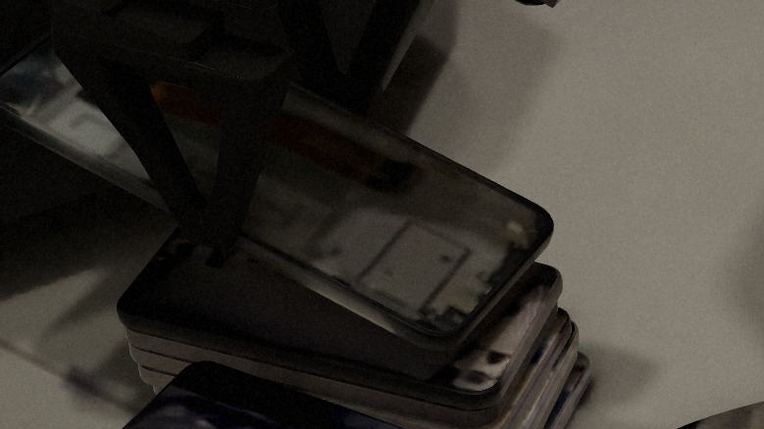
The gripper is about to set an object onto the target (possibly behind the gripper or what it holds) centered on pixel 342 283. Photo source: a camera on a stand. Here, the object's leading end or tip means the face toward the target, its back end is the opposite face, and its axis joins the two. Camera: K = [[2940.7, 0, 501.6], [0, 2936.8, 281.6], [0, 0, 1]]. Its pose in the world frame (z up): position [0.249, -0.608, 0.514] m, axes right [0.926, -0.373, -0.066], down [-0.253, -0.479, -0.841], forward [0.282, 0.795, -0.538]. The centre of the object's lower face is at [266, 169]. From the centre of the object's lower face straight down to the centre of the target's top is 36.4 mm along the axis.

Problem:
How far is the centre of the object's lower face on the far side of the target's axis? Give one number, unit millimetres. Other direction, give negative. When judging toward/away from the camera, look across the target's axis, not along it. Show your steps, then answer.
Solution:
Leading end at [266, 169], target at [342, 283]
Gap along the axis ≈ 36.4 mm
Pushed straight on, it lands at [279, 273]
Its miss has a component of 18.1 px away from the camera
Scale that way ≈ 1.76 px/mm
Offset = 18.1 / 1.76 = 10.3 mm
Answer: 10.3

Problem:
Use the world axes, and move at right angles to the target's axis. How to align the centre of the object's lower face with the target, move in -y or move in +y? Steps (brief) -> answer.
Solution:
Move right ≈ 18.3 mm, along [0.97, -0.26, 0.00]
Move away from the camera ≈ -10.3 mm, along [0.26, 0.97, 0.00]
y: 18.3 × -0.26 + -10.3 × 0.97 = -14.7 mm
Answer: -y

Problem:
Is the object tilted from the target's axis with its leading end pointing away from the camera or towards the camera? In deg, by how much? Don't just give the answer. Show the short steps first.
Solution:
Leading end at [266, 169]
10 mm back along its center line: [272, 143]
If it were straight, that would be at [262, 140]
The difference has a component of 2.7 px towards the camera
At about 1.66 px/mm, that's 2.7 / 1.66 = 1.6 mm
Its back end leans asin(1.6 / 10) = 9° that way, so its leading end points away from the camera
Answer: Away, 9°

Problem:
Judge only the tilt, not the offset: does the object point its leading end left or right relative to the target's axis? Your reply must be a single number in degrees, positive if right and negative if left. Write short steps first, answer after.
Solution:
Leading end at [266, 169]
10 mm back along its center line: [272, 143]
If it were straight, that would be at [262, 140]
The difference has a component of 9.6 px right
At about 3.4 px/mm, that's 9.6 / 3.4 = 2.8 mm
Its back end leans asin(2.8 / 10) = 16° that way, so its leading end points left
Answer: -16

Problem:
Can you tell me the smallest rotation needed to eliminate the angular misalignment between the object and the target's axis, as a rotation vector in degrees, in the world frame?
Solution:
[-13, -13, 0]

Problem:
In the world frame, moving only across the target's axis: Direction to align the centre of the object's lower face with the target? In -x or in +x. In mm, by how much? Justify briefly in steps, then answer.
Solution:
Move right ≈ 18.3 mm, along [0.97, -0.26, 0.00]
Move away from the camera ≈ -10.3 mm, along [0.26, 0.97, 0.00]
x: 18.3 × 0.97 + -10.3 × 0.26 = 15.1 mm
Answer: +x, 15.1 mm

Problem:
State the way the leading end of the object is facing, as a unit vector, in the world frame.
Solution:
[-0.23, 0.23, -0.95]

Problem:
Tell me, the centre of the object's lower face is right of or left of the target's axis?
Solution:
Left

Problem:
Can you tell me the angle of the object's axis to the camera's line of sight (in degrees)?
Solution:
52°

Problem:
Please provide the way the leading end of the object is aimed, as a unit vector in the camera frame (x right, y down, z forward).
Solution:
[-0.24, 0.74, 0.63]

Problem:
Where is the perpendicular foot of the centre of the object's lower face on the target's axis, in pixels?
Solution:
[330, 180]
